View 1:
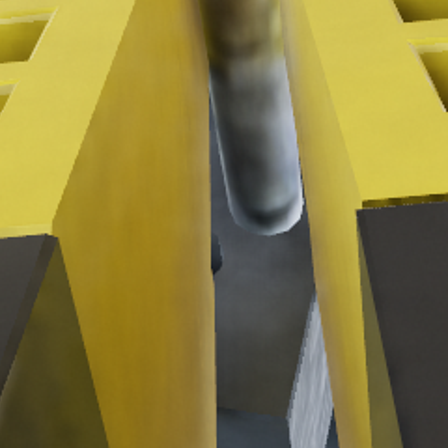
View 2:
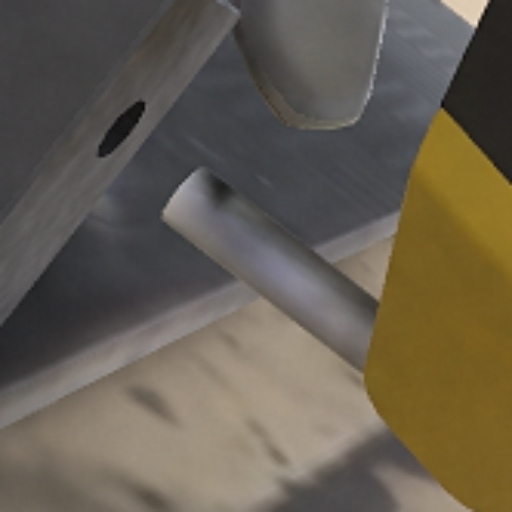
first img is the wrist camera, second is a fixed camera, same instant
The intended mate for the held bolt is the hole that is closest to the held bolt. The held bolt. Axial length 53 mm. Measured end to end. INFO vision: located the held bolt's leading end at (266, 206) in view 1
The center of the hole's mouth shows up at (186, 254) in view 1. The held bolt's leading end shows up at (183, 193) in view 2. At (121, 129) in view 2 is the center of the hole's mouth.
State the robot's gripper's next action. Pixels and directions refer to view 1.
Shift the held bolt 7.4 mm left and 2.4 mm away from the camera. Then guide it straight in.
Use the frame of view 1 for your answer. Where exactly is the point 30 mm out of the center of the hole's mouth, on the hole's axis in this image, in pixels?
(146, 42)
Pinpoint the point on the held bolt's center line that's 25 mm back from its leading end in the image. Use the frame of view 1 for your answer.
(240, 13)
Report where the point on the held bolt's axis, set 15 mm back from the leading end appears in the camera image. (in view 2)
(325, 302)
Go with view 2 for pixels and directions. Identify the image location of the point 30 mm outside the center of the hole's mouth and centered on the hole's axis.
(390, 339)
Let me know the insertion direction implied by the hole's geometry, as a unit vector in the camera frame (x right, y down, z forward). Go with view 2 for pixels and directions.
[-0.79, -0.62, -0.02]
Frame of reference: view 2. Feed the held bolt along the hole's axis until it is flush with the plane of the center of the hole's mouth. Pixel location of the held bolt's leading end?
(95, 124)
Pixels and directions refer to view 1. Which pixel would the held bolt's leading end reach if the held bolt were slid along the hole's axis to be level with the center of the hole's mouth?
(272, 264)
